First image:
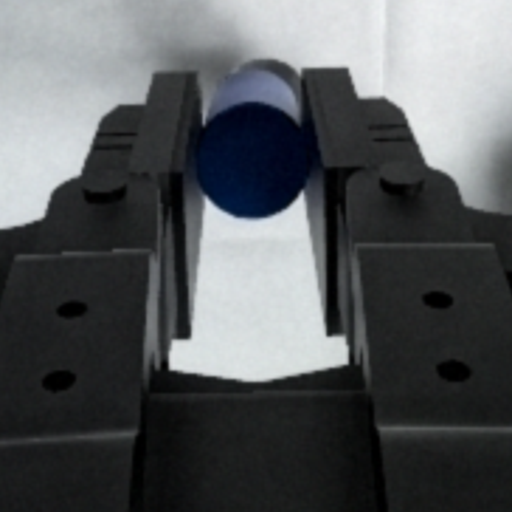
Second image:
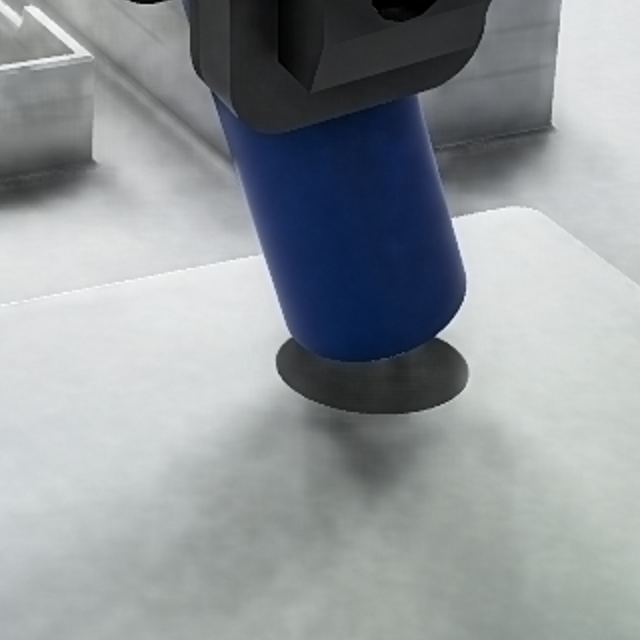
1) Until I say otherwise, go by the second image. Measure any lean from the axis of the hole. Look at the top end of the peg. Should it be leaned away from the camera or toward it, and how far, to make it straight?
Away from the camera, 16.8 degrees
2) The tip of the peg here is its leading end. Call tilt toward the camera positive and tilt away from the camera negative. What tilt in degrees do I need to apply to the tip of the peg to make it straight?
+16.8°
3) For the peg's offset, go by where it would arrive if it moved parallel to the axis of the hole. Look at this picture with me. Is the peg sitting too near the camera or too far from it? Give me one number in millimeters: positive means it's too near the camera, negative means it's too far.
+3.0 mm
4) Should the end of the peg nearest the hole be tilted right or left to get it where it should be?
left
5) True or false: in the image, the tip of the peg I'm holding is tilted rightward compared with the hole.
True
